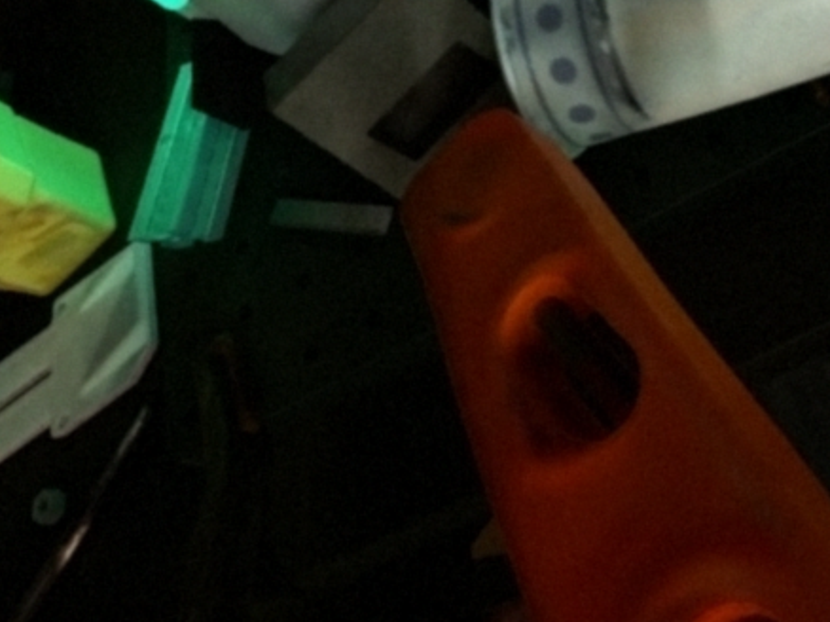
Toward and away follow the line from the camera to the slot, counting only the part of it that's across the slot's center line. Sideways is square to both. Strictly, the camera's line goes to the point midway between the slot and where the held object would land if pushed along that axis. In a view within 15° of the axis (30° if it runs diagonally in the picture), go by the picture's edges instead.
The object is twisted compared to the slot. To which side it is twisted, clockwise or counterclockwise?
Clockwise
